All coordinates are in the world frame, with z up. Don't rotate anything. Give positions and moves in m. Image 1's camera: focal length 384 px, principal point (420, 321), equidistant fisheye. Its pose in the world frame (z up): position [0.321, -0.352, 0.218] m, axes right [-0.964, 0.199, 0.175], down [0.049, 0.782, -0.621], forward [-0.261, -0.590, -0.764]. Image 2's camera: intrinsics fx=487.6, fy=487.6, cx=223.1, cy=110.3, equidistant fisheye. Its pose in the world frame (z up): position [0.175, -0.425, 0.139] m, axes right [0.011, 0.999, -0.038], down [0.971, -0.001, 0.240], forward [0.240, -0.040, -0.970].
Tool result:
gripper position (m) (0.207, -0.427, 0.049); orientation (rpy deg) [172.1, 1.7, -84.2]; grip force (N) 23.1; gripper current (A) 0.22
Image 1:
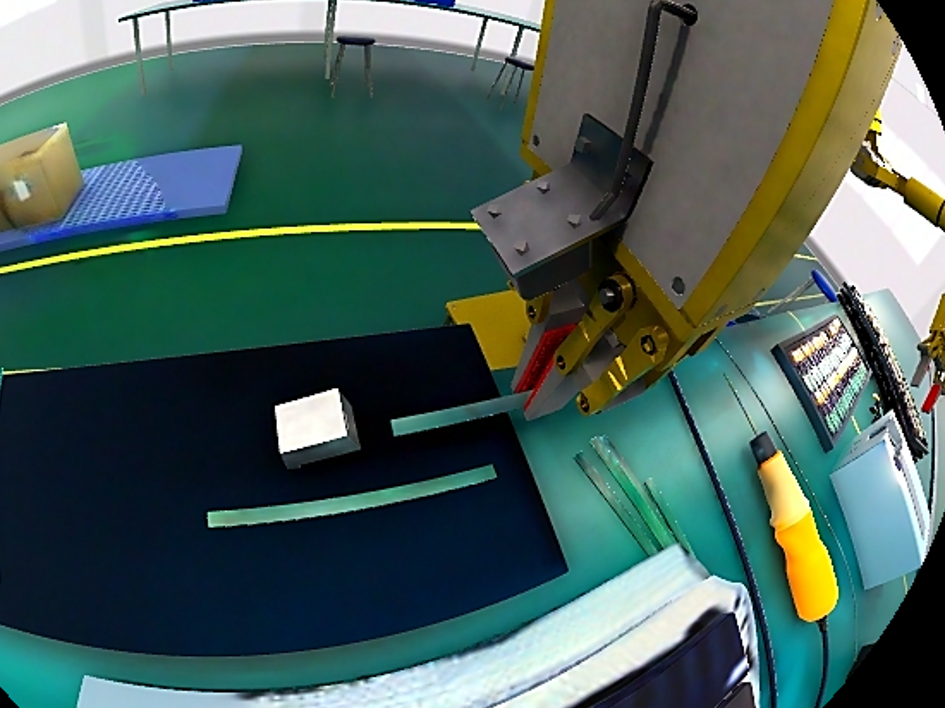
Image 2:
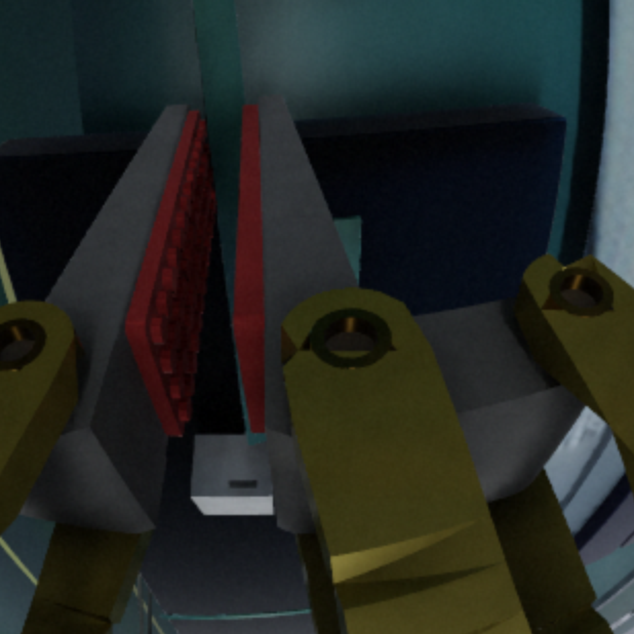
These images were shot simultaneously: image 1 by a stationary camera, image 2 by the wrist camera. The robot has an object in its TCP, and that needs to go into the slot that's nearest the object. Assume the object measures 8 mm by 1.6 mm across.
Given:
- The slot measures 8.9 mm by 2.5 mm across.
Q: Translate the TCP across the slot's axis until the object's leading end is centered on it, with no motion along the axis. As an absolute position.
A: (0.210, -0.433, 0.057)
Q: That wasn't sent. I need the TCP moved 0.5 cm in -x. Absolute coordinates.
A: (0.202, -0.427, 0.049)
